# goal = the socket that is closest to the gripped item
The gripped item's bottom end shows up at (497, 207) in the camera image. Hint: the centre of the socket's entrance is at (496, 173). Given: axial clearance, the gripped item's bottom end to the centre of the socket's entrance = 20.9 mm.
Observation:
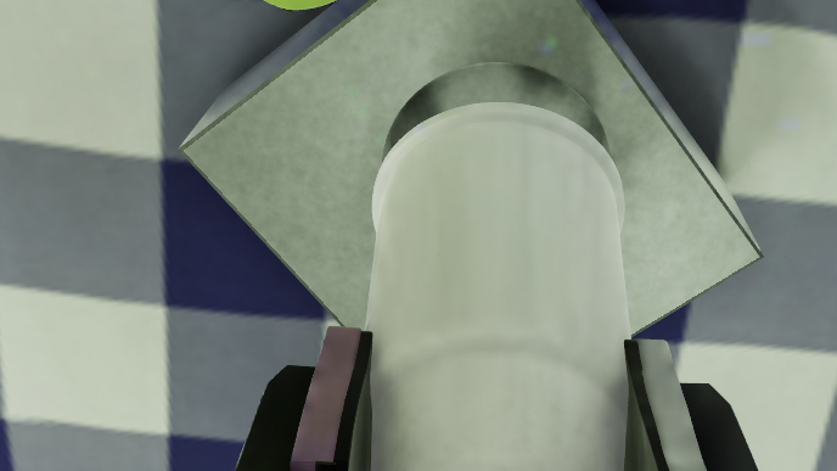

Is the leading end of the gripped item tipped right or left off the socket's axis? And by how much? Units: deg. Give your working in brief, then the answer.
Leading end at (497, 207)
50 mm back along its center line: (496, 429)
If it were straight, that would be at (499, 362)
The difference has a component of 3.5 px left
At about 7.37 px/mm, that's 3.5 / 7.37 = 0.5 mm
Its rear end leans asin(0.5 / 50) = 1° that way, so its leading end points right
Answer: Right, 1 deg
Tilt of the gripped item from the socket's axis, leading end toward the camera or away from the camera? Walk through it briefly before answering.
Leading end at (497, 207)
50 mm back along its center line: (496, 429)
If it were straight, that would be at (499, 362)
The difference has a component of 72.5 px away from the camera
At about 6.15 px/mm, that's 72.5 / 6.15 = 11.8 mm
Its rear end leans asin(11.8 / 50) = 14° that way, so its leading end points toward the camera
Answer: Toward
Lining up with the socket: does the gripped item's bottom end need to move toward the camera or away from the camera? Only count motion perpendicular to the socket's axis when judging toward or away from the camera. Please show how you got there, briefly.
Leading end at (497, 207), socket at (496, 173)
Gap along the axis ≈ 20.9 mm
Pushed straight in, it lands at (497, 162)
Its miss has a component of 10.3 px toward the camera
Scale that way ≈ 4.72 px/mm
Offset = 10.3 / 4.72 = 2.2 mm
Answer: Away
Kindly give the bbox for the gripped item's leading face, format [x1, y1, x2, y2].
[373, 100, 623, 298]
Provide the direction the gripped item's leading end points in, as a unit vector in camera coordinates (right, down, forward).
[0.03, -0.62, 0.79]
